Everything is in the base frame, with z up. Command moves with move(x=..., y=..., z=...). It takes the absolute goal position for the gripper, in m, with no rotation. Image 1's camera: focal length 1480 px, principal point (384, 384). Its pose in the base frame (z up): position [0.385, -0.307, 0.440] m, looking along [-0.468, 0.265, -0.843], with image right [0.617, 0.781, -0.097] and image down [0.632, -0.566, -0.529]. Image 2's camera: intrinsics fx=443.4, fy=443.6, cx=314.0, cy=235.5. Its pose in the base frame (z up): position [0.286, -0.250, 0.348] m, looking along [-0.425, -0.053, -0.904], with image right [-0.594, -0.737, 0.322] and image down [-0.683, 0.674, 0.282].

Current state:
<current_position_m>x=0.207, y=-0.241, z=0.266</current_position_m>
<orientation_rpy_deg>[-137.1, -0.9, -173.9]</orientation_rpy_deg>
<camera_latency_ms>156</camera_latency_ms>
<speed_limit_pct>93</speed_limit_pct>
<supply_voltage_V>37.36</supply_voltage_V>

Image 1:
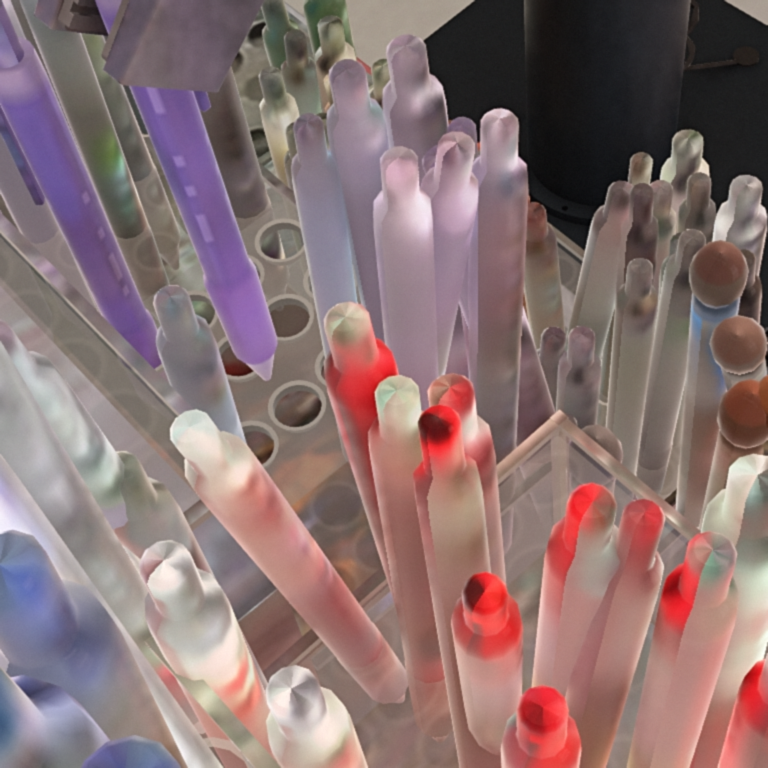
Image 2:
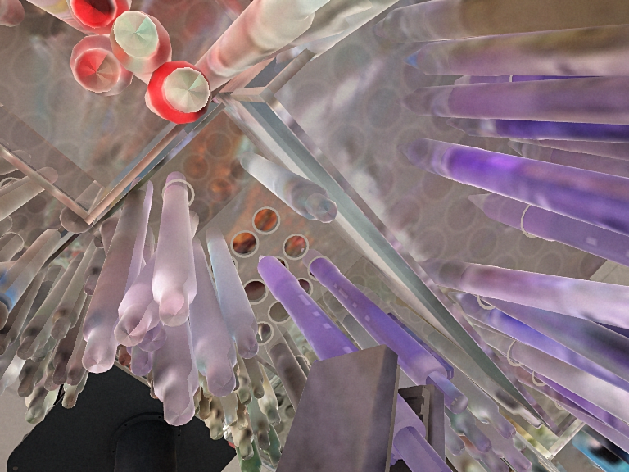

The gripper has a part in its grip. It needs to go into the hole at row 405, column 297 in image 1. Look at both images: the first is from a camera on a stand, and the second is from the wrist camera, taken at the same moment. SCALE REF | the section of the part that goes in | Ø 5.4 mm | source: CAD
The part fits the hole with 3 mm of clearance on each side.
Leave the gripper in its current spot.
move(x=0.207, y=-0.241, z=0.266)
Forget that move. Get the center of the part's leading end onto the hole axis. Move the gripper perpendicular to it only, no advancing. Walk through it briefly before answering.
Now at x=0.207, y=-0.241, z=0.266
Move by x=0.010, y=0.001, z=0.000
x: 0.207 + 0.010 = 0.217
y: -0.241 + 0.001 = -0.240
z: 0.266 + 0.000 = 0.266
Answer: move(x=0.217, y=-0.240, z=0.266)
